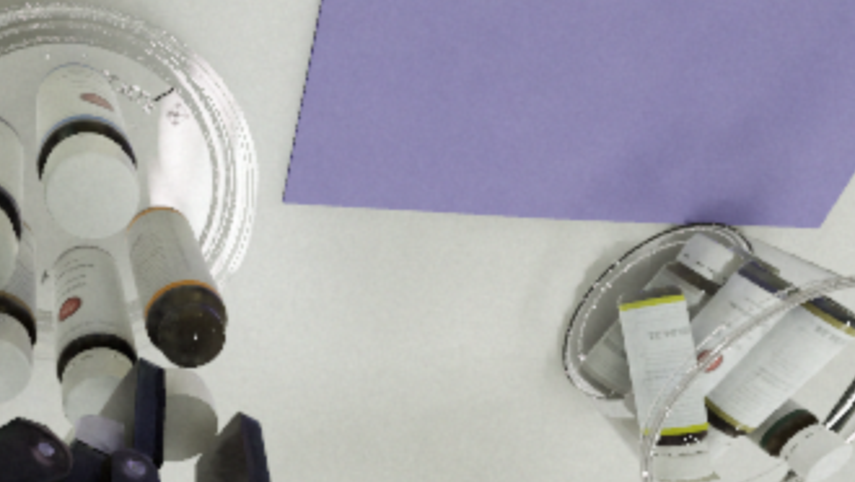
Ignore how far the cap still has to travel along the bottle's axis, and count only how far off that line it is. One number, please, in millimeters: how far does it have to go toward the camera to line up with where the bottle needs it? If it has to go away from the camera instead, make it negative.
+6.3 mm
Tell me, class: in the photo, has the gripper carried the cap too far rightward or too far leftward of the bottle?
It has carried it too far leftward.
